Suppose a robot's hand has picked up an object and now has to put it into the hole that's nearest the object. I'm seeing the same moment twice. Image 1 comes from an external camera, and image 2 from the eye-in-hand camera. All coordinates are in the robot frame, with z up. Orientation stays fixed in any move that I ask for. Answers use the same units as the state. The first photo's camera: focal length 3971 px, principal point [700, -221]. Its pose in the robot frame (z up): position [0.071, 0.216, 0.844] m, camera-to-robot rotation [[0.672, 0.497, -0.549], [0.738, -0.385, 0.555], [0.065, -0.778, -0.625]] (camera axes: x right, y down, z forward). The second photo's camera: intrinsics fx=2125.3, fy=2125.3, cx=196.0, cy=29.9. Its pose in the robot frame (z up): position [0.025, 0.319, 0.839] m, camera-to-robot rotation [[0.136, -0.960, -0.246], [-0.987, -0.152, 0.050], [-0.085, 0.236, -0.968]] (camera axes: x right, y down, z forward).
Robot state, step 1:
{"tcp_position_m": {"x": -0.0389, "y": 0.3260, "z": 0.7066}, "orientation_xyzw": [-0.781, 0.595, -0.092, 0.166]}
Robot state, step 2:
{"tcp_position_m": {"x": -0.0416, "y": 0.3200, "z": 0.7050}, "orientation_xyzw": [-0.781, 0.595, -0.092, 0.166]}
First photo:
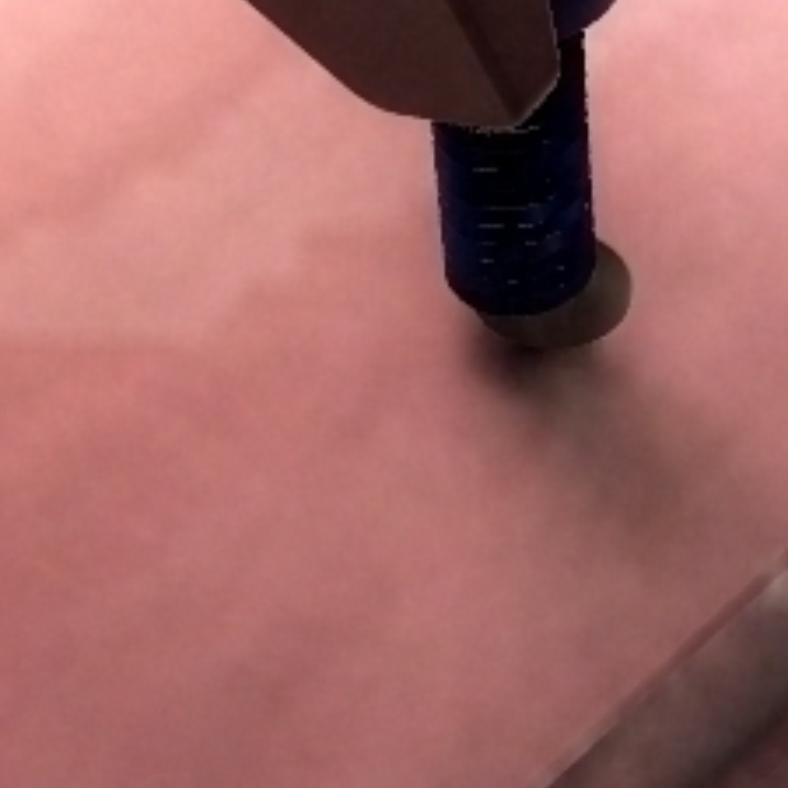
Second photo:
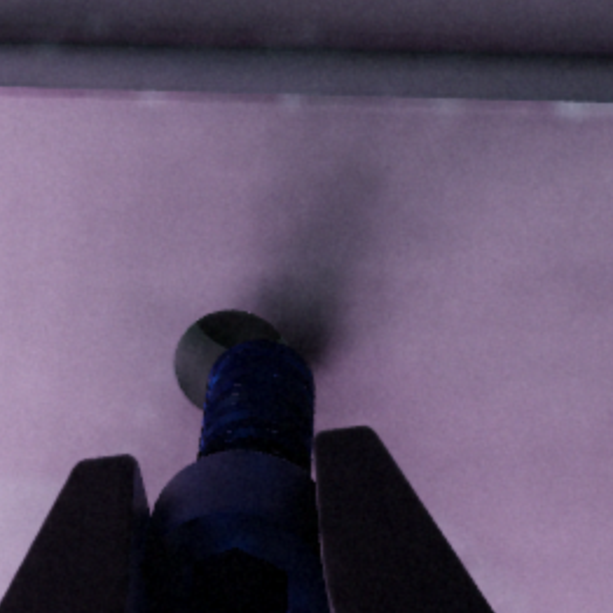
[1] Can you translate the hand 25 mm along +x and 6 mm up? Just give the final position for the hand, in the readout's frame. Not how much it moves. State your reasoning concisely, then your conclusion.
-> Now at {"x": -0.0416, "y": 0.3200, "z": 0.7050}
Move by {"x": 0.0250, "y": 0.0000, "z": 0.0060}
x: -0.0416 + 0.0250 = -0.0166
y: 0.3200 + 0.0000 = 0.3200
z: 0.7050 + 0.0060 = 0.7110
Final answer: {"x": -0.0166, "y": 0.3200, "z": 0.7110}
